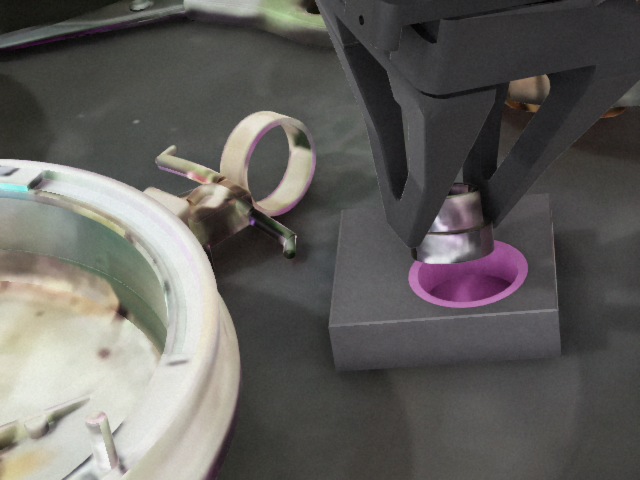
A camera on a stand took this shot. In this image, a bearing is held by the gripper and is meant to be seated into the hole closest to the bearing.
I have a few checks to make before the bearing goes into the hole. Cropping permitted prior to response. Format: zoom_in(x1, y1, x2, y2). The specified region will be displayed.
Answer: zoom_in(330, 120, 570, 360)
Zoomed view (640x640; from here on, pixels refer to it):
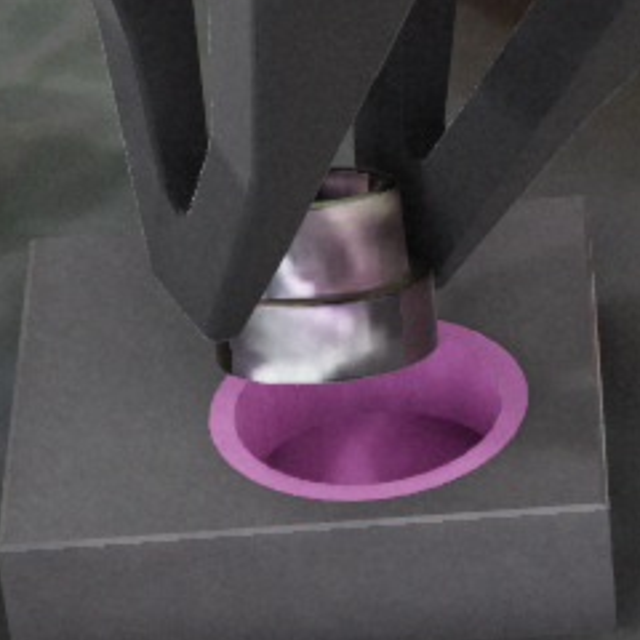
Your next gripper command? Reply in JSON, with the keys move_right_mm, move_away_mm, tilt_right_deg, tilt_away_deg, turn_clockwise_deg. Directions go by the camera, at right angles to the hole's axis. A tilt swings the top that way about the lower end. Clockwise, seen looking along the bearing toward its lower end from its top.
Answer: {"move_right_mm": 3.7, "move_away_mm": -1.7, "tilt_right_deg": -2, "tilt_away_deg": -19, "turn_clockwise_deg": 0}
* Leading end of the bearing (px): (327, 354)
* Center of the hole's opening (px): (367, 405)
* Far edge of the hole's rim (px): (358, 330)
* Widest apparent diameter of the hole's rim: 269 px
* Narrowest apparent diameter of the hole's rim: 154 px
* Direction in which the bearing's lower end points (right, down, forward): [0.10, 0.96, 0.25]
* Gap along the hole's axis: 6.2 mm
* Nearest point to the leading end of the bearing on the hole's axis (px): (362, 359)
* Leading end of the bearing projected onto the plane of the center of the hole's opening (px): (333, 400)
